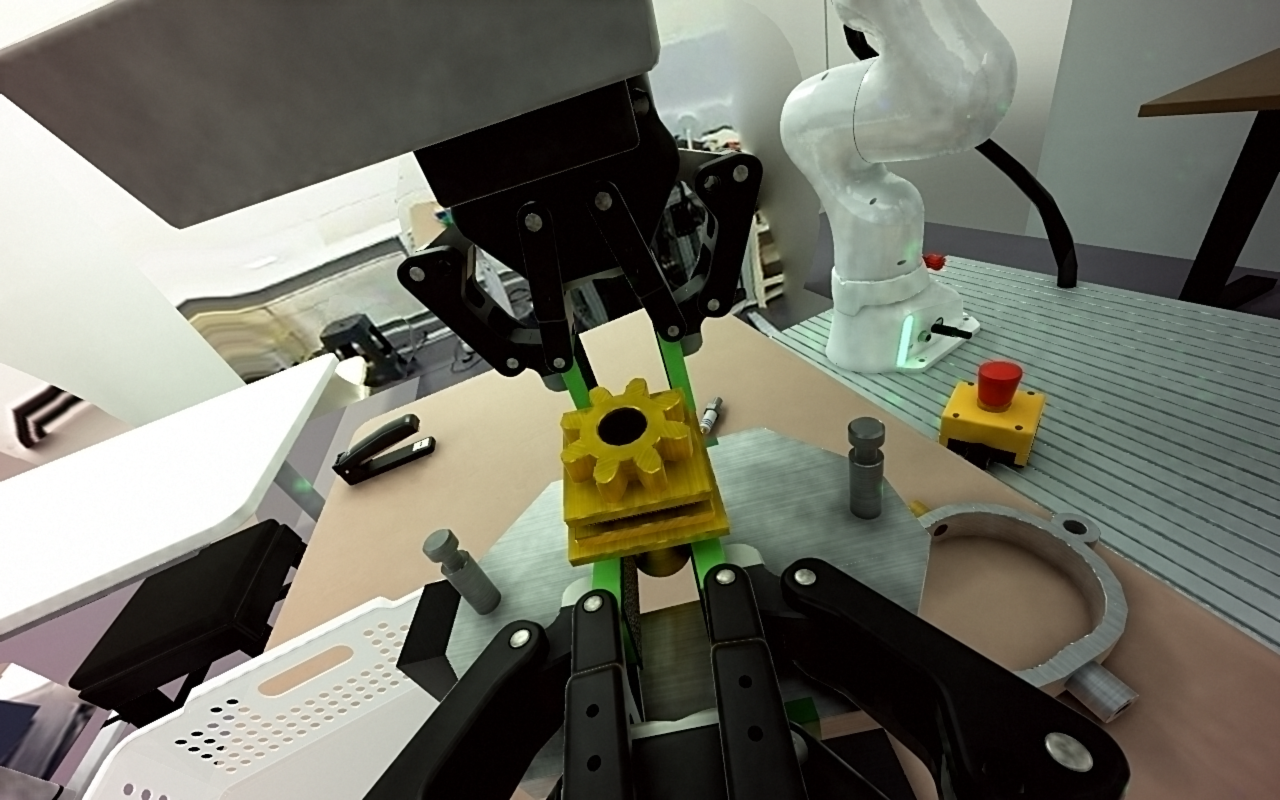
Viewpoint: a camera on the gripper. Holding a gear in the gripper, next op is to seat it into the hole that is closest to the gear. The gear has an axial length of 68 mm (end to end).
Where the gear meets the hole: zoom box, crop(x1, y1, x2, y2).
crop(510, 360, 850, 700)
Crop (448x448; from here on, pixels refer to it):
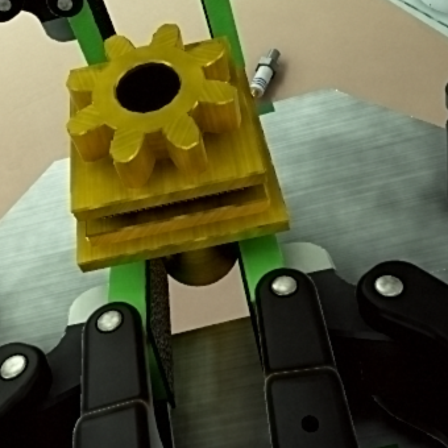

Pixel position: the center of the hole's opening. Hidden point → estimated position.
(210, 259)

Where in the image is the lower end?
(198, 246)

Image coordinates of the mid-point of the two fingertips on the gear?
(192, 216)

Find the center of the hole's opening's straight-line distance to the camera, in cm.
16.8 cm

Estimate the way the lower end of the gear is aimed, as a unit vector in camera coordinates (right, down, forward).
[0.18, 0.68, 0.71]

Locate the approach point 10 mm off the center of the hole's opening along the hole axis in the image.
(201, 236)

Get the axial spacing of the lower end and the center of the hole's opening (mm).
2.9 mm

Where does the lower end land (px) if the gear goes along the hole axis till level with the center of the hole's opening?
(201, 253)

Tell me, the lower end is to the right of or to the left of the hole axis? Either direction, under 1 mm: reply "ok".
Left

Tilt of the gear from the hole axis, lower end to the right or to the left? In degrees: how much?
Left, 2.0°

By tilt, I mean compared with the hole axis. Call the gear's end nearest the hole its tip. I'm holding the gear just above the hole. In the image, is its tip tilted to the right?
No

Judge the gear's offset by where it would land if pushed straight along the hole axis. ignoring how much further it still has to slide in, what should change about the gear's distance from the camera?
make it closer

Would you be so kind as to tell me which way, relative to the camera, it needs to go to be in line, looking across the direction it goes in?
Toward the camera

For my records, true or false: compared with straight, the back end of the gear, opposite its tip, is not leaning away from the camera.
True

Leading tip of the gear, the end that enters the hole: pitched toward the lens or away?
Away

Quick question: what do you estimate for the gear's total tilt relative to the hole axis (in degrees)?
12.4°
